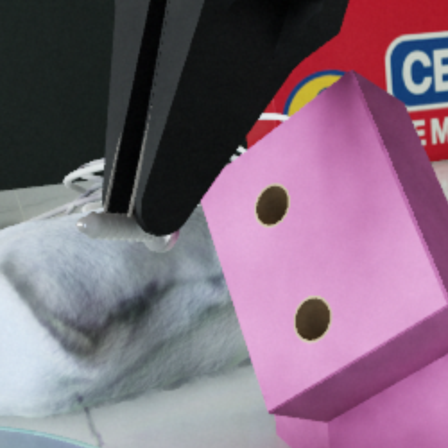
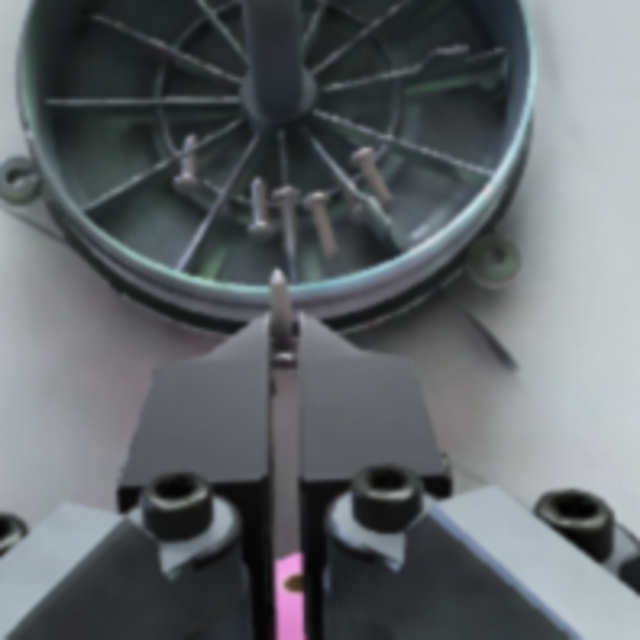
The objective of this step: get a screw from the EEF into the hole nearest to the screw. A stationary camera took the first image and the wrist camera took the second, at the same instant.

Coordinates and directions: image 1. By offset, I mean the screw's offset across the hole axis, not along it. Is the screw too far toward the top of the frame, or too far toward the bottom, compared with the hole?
Too far toward the top

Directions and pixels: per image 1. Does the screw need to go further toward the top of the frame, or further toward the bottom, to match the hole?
Further toward the bottom

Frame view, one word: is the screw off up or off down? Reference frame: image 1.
up

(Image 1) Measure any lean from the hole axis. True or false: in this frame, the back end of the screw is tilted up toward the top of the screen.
False
